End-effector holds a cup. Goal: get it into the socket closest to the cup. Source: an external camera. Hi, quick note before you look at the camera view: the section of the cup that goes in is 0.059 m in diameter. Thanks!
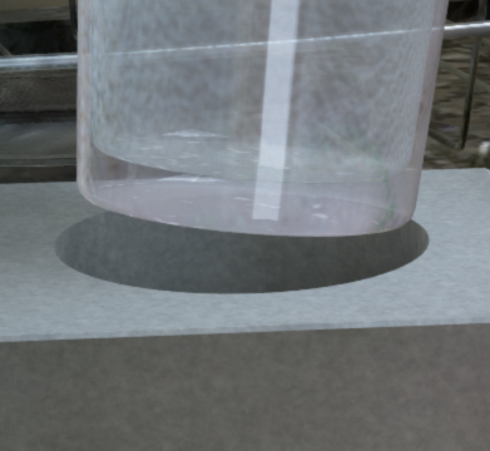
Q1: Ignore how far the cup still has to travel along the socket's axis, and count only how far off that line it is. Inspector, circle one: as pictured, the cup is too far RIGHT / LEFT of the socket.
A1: Right
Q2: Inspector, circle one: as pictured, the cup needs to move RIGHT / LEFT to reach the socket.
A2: Left
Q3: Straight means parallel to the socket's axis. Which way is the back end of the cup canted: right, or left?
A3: It's canted right.
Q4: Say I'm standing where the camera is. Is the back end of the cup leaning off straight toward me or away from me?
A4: Away
